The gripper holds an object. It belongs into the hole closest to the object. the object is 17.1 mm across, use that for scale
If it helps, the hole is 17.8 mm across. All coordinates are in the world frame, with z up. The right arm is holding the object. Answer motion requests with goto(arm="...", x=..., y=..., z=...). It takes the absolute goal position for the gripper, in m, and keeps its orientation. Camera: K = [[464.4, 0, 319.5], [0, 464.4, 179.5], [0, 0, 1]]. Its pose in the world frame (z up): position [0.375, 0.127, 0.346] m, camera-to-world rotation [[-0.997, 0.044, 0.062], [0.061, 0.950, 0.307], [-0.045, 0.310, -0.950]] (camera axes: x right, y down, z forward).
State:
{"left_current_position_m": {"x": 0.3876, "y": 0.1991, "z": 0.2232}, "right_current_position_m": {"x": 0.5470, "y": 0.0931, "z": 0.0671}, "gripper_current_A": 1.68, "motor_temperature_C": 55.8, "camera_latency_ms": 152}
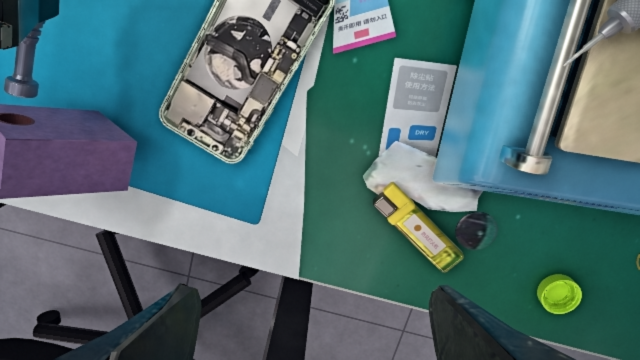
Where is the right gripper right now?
{"x": 0.5470, "y": 0.0931, "z": 0.0671}
